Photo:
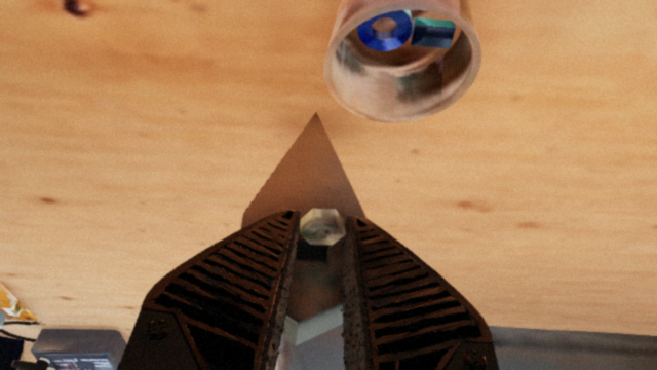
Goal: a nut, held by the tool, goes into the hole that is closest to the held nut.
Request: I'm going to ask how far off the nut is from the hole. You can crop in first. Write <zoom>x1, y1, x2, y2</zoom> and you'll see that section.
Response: <zoom>270, 160, 410, 300</zoom>
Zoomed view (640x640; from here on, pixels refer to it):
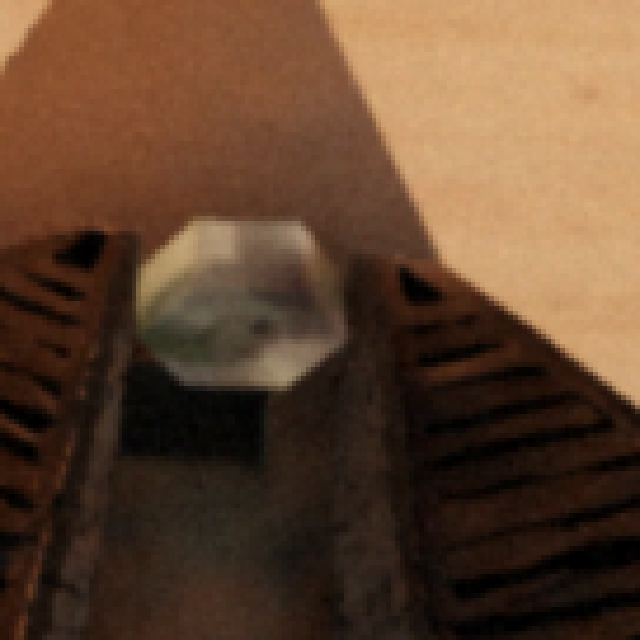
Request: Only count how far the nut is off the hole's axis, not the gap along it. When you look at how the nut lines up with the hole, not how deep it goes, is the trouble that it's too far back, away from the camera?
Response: Yes
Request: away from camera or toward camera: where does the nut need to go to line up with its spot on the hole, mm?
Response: toward camera, 2 mm
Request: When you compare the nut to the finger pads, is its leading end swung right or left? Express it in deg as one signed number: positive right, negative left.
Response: 0
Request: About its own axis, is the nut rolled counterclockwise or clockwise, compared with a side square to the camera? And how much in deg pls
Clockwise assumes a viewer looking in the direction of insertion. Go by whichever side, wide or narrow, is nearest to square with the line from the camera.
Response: 9° counterclockwise
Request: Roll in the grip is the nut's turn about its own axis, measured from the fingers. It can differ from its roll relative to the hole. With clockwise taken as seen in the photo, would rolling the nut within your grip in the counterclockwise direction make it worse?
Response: Yes
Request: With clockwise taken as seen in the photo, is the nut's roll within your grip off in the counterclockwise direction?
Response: Yes
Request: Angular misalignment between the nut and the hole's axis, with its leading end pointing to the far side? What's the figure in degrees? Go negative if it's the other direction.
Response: -2
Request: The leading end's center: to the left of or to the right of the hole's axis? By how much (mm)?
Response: 4 mm right
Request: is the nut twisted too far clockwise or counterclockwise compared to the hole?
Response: counterclockwise
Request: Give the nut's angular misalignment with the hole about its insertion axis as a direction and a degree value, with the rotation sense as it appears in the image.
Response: anticlockwise 5 deg
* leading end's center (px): [233, 353]
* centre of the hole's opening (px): [157, 410]
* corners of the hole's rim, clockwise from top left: [50, 356], [271, 374], [266, 466], [39, 447]
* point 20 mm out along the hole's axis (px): [173, 247]
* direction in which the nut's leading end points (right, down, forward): [-0.10, 0.61, 0.78]
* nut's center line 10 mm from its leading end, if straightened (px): [245, 271]
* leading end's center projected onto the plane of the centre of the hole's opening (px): [227, 395]
